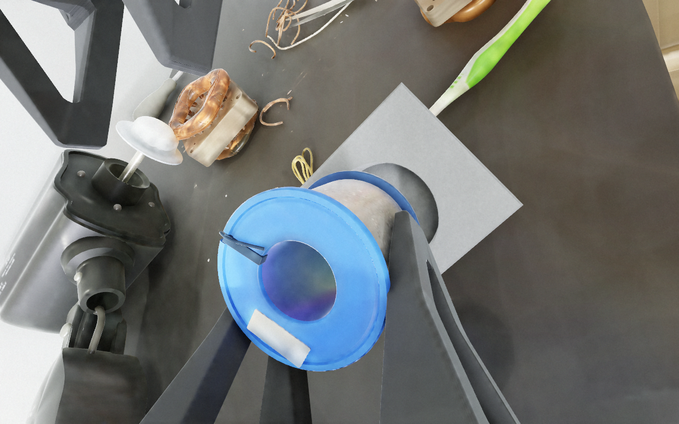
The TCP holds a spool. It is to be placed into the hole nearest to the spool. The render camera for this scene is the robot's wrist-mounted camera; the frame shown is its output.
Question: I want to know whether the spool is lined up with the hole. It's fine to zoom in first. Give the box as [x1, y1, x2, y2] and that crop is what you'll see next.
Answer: [220, 70, 490, 340]
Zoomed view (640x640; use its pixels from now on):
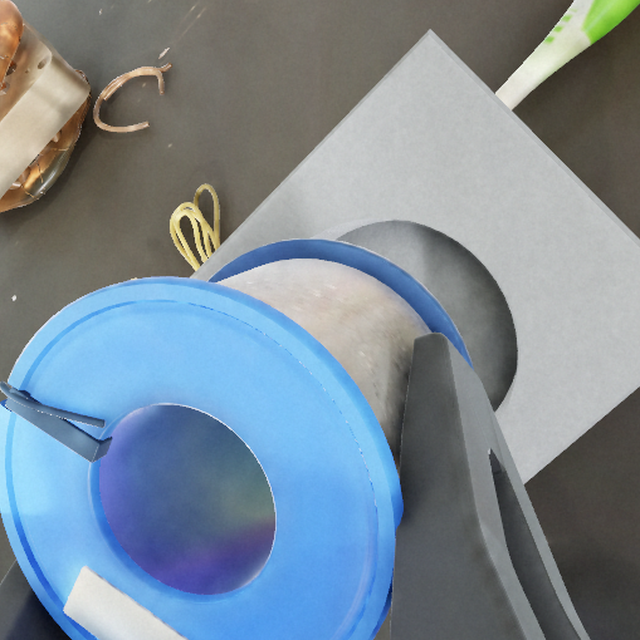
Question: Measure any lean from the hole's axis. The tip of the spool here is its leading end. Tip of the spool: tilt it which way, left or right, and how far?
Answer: 9° to the left
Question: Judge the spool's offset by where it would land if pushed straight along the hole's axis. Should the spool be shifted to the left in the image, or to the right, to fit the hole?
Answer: It should be shifted to the right.
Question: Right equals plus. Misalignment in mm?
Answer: -3 mm
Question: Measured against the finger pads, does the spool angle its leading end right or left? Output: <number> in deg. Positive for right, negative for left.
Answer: +1
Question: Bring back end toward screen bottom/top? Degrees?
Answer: Toward screen top, 7°
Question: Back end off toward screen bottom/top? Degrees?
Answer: Toward screen bottom, 7°
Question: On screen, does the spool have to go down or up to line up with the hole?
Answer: Up
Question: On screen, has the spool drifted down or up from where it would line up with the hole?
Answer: Down
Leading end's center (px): (318,399)
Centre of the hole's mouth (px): (378,353)
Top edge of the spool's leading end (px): (311,237)
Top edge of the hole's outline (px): (380,217)
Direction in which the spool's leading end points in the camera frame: [0.39, -0.22, 0.89]
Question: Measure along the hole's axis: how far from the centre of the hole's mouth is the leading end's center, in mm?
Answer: Can't tell exactly from nearly end-on: probably 31 to 50 mm. A look from the side would help.
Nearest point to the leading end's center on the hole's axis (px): (337,384)
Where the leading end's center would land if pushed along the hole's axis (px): (363,365)
